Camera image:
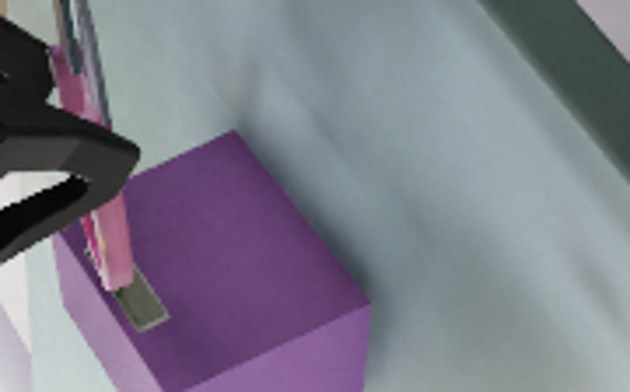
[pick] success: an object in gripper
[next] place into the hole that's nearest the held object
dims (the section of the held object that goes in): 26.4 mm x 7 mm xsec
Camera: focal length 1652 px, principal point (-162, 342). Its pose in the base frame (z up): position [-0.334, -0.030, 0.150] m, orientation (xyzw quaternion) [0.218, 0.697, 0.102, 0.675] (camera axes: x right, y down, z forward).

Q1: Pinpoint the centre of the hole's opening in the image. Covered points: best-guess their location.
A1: (126, 282)
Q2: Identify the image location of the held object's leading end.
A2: (110, 265)
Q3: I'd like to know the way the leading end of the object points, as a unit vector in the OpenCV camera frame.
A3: [0.23, 0.56, 0.80]
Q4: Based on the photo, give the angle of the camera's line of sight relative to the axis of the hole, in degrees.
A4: 36
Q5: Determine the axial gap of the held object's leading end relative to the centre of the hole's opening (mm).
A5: 10.4
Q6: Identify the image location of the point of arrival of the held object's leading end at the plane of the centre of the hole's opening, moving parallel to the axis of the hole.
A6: (113, 289)
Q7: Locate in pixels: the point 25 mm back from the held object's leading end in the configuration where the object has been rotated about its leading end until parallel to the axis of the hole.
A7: (103, 203)
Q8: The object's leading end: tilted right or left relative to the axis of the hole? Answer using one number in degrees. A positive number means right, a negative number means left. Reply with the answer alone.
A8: 2
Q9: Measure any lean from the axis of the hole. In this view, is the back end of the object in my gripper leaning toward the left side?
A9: Yes
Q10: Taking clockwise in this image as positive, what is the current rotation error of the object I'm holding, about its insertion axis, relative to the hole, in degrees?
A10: +10°
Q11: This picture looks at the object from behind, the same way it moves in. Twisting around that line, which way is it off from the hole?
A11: Clockwise.
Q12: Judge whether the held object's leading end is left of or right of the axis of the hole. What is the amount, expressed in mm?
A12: 3.3 mm left
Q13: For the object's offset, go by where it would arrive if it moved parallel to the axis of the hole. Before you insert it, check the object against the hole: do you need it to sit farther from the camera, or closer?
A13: Farther
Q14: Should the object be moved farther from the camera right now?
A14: Yes
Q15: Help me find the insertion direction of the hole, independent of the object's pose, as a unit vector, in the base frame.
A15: [0.89, 0.46, 0.00]
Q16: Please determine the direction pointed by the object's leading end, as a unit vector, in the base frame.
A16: [0.88, 0.47, -0.02]
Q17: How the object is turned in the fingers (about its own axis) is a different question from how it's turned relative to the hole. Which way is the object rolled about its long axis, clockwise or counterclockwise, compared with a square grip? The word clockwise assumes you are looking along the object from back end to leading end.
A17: Clockwise
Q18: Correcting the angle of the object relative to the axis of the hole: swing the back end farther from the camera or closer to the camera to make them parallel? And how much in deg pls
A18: 1 degree closer
